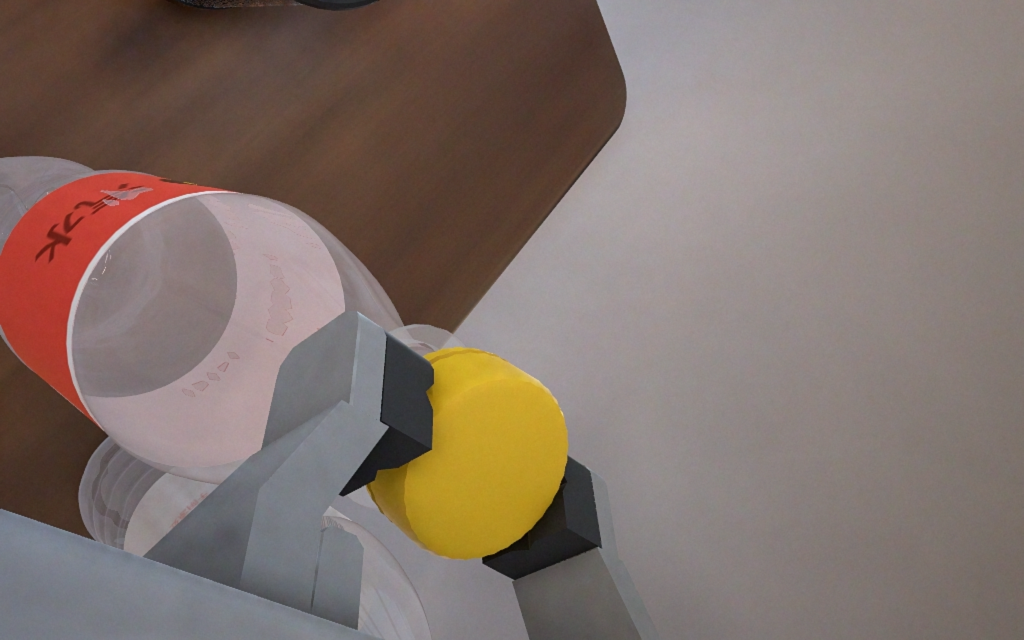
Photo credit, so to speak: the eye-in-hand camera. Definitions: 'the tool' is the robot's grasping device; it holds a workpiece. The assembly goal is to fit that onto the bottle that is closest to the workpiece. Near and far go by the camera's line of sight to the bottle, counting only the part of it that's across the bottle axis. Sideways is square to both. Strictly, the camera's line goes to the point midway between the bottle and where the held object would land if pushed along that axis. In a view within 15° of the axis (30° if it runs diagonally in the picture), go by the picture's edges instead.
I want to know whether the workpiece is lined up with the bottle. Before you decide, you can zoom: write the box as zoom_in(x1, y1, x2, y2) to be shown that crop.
zoom_in(250, 310, 560, 620)
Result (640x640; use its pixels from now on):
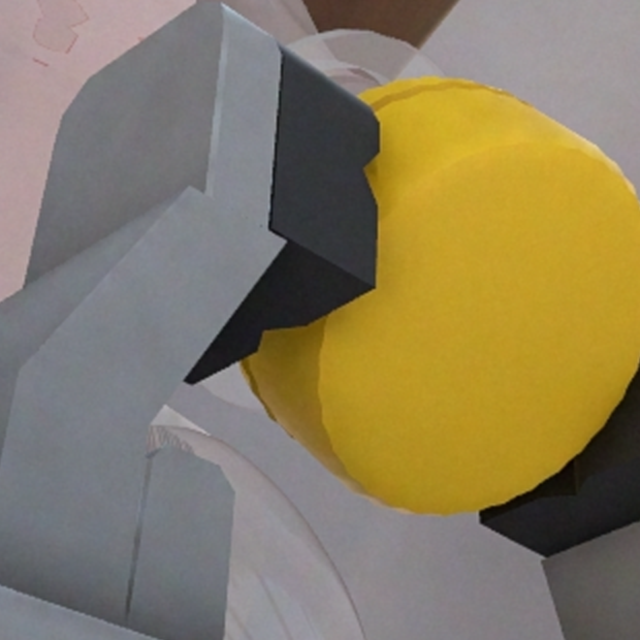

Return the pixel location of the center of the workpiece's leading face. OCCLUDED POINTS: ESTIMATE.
[406, 261]

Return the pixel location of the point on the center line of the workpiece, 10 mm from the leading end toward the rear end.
[470, 310]

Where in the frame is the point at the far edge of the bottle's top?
[456, 284]

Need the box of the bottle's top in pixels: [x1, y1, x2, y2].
[168, 36, 480, 418]

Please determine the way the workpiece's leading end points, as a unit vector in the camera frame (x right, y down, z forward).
[-0.55, -0.24, 0.80]

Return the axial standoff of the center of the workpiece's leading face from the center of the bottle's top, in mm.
8.8 mm

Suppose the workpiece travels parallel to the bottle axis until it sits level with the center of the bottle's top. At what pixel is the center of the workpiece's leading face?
[337, 228]

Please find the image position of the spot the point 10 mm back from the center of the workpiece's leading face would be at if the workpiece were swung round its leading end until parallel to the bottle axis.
[493, 302]

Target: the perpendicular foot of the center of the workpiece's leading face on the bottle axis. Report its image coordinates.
[406, 261]

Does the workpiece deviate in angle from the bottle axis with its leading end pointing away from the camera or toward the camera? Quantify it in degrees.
Away, 10°

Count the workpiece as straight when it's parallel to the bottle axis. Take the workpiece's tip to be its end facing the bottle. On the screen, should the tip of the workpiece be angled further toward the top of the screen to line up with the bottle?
No

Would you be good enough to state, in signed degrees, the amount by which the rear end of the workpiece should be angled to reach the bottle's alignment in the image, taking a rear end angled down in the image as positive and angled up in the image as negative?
-7°

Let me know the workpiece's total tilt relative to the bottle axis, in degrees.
12°
